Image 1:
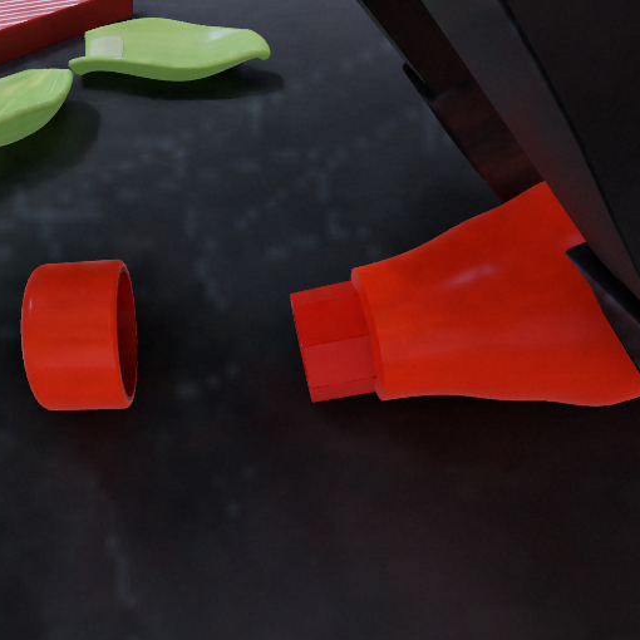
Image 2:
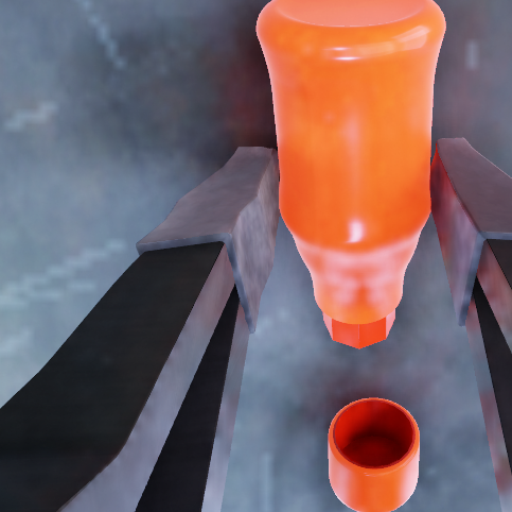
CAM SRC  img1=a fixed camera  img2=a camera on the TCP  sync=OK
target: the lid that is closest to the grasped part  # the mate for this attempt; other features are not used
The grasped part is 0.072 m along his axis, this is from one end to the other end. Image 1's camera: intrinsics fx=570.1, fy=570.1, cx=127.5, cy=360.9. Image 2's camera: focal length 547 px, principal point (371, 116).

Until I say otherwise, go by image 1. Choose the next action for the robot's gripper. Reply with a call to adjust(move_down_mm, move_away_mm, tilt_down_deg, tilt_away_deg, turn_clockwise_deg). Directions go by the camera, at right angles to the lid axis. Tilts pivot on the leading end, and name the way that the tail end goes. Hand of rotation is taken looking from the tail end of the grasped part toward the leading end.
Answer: adjust(-3.0, -7.4, 10, 7, 0)
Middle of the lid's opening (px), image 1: (127, 334)
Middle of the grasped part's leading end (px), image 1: (300, 348)
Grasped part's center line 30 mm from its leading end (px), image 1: (537, 299)
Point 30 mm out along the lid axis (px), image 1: (357, 323)
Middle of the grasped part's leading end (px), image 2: (359, 318)
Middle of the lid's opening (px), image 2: (374, 431)
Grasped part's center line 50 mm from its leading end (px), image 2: (354, 120)
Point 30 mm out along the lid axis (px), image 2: (375, 315)
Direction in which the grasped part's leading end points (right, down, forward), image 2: [0.01, 0.88, 0.48]
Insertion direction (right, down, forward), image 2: [-0.01, 0.96, 0.28]
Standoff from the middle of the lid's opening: 23.9 mm
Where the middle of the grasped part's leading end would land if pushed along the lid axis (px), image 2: (358, 406)
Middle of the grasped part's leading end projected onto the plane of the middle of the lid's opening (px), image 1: (135, 354)
